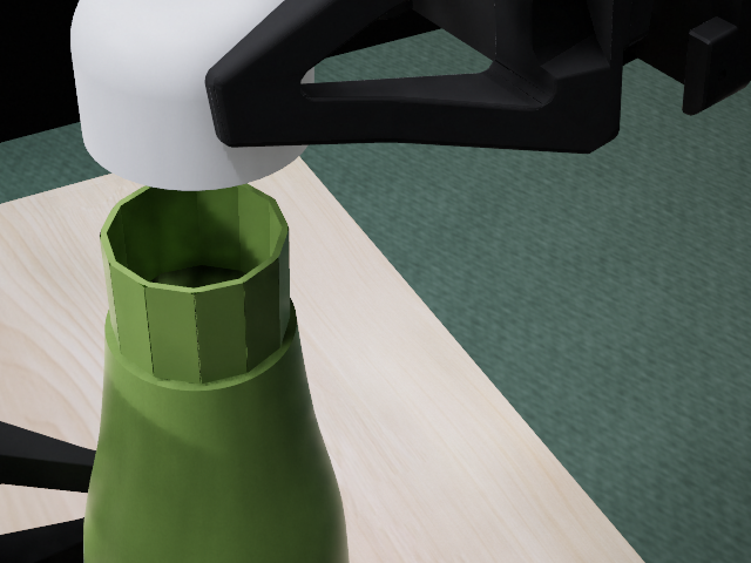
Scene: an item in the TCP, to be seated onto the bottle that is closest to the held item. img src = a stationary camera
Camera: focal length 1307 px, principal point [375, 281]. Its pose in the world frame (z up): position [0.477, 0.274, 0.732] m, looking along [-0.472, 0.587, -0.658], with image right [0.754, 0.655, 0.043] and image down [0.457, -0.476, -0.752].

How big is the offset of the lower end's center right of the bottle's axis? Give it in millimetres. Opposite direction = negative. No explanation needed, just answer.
2
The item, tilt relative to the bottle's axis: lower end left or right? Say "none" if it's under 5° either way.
none
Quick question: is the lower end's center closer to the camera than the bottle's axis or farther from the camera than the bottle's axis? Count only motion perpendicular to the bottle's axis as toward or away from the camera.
farther
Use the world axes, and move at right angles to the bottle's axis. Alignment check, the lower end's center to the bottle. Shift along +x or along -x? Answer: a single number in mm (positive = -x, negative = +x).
1
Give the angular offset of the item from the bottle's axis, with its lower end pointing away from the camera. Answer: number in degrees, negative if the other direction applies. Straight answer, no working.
-3
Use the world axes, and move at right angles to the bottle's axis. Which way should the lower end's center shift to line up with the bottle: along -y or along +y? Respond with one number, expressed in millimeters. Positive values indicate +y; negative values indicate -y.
-2
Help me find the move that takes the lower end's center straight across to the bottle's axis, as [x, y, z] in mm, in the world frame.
[-0.6, -2.2, 0.0]
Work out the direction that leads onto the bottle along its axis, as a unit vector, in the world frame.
[0.00, 0.00, -1.00]
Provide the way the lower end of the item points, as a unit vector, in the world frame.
[0.05, -0.03, -1.00]
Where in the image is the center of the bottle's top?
[194, 229]
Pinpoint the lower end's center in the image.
[199, 125]
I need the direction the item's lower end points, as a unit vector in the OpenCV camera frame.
[-0.02, 0.78, 0.62]
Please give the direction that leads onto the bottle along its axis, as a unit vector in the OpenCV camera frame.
[-0.04, 0.75, 0.66]
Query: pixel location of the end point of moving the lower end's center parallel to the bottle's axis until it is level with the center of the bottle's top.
[205, 226]
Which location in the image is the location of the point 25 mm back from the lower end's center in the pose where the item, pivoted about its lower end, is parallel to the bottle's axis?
[193, 8]
